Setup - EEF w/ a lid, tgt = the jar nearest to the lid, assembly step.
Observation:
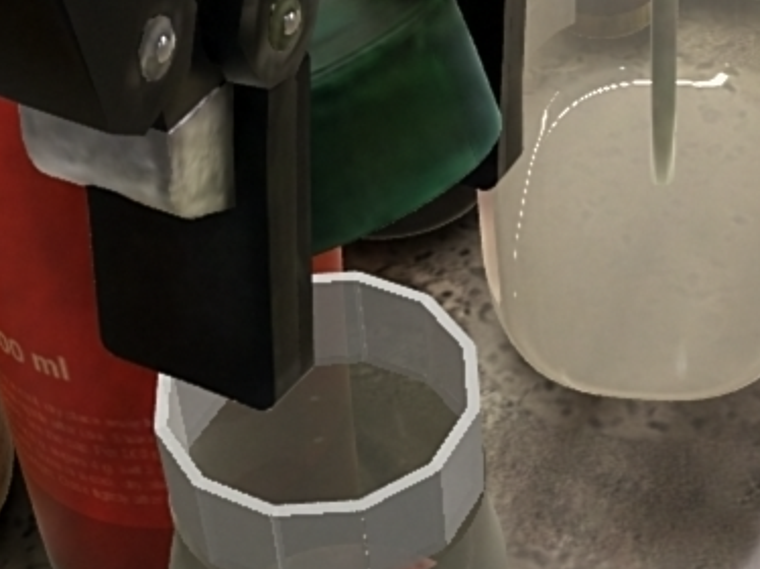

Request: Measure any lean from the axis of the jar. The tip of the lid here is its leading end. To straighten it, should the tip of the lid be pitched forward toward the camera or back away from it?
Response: The tip should be pitched back away from the camera.

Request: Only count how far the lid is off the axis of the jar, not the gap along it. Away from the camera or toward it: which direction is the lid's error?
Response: Away from the camera.

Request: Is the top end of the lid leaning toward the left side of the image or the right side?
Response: Left side

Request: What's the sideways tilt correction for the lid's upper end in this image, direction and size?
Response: Right, 15°

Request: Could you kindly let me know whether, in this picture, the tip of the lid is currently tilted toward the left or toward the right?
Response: The tip is tilted toward the right.

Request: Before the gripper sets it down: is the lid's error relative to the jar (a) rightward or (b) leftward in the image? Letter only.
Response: a

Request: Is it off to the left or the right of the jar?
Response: right

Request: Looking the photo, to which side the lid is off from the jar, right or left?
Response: Right
